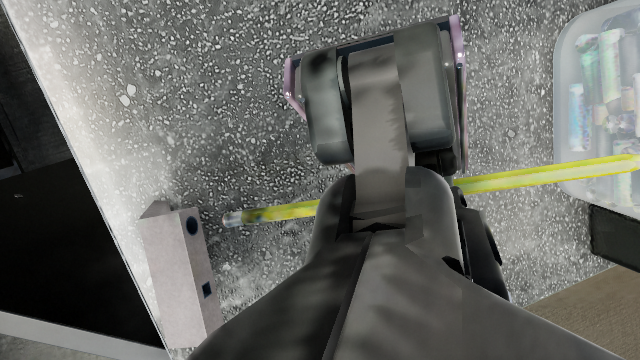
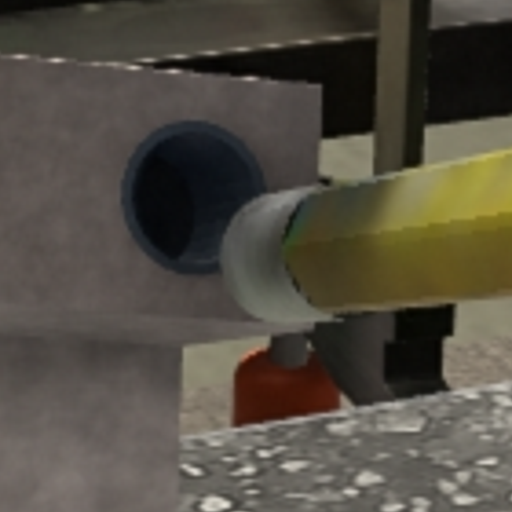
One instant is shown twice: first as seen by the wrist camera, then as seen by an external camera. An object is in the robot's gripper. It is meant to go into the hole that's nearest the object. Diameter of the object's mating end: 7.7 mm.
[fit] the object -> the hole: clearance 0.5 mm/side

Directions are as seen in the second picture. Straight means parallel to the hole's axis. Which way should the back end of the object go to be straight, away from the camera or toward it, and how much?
Away from the camera, 2 degrees.
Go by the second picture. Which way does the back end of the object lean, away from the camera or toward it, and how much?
Toward the camera, 2 degrees.
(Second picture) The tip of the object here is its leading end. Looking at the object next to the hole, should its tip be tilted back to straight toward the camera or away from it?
Its tip should be tilted back toward the camera.
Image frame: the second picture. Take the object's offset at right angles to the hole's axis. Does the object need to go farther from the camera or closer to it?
Farther from the camera, by 2.7 mm.
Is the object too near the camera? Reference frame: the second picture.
Yes
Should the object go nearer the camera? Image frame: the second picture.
No
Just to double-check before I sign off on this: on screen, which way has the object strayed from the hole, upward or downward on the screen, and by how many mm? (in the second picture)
Downward, 4.8 mm
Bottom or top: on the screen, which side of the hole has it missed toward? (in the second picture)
bottom
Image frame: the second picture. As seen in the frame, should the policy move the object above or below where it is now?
Above
